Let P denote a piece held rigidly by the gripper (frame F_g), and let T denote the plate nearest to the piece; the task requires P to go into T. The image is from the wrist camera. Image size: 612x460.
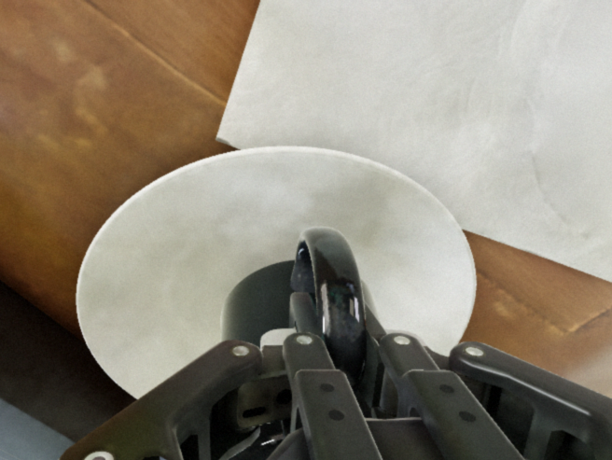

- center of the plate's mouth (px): [275, 330]
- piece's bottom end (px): [297, 318]
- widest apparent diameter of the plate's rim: 387 px
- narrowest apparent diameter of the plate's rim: 274 px
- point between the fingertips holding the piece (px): [322, 316]
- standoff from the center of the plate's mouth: 7 mm
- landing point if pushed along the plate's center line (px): [296, 309]
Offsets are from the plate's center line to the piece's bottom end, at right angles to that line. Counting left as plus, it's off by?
-13 mm
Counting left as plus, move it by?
13 mm
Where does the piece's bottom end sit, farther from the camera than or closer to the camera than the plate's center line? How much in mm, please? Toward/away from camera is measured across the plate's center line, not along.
closer, 15 mm
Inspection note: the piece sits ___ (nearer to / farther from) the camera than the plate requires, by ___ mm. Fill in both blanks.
Nearer to, 15 mm
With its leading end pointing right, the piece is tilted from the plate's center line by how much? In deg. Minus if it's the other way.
0
